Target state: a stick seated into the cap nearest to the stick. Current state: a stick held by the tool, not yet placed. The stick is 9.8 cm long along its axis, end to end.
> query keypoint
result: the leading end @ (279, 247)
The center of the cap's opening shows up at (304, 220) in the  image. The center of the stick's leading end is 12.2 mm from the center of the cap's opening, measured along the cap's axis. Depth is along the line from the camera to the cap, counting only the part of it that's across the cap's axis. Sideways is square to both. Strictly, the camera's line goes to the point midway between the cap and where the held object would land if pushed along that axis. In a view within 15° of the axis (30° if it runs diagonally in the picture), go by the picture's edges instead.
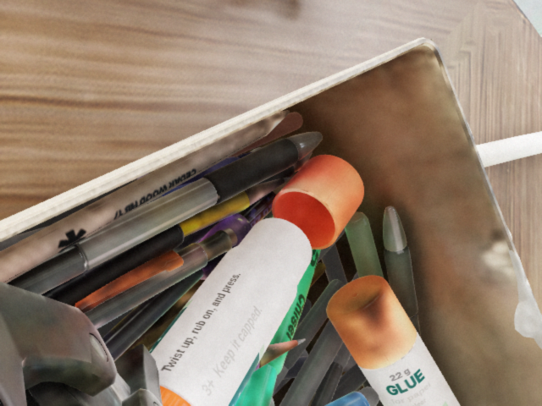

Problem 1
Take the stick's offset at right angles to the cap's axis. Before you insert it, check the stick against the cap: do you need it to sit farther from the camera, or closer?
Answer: Closer

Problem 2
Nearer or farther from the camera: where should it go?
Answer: nearer

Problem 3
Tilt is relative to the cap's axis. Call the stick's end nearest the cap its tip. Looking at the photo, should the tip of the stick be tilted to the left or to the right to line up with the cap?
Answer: To the right.

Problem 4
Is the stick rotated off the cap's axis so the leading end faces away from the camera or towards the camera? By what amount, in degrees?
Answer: Away, 10 deg

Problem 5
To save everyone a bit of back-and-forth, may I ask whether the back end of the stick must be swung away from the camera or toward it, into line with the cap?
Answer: Away

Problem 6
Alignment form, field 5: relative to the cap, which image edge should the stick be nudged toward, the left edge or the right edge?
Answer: Right edge

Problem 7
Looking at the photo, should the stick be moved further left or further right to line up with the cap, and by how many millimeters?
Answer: Further right, 0.7 mm

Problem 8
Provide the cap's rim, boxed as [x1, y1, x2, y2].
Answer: [274, 191, 335, 247]

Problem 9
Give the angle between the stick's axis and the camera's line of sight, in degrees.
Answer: 40 deg

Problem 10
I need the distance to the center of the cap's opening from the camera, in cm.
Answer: 21.5 cm

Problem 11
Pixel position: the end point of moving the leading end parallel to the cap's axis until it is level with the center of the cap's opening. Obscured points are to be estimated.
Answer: (296, 226)

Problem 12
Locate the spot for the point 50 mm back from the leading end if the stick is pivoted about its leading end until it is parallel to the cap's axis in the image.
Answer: (197, 350)
